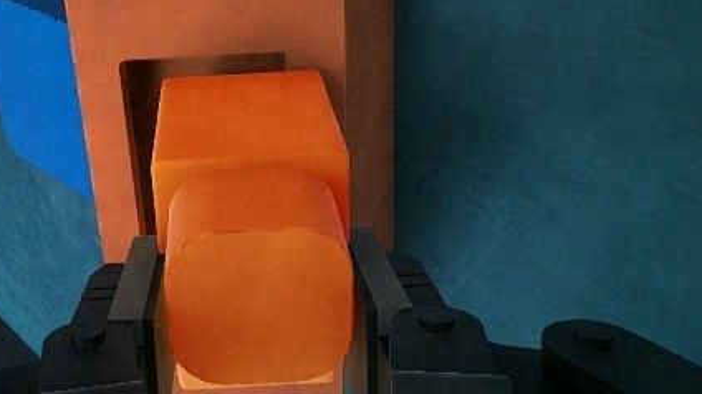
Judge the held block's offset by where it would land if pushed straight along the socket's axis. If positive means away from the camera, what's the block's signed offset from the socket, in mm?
+1.9 mm
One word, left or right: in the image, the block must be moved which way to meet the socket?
left
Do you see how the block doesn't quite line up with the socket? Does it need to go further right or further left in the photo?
It needs to go further left.
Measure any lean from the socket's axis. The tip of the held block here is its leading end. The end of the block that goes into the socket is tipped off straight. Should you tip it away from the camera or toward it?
toward
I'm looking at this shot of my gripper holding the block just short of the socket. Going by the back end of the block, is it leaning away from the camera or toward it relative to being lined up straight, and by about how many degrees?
Toward the camera, 4.5°
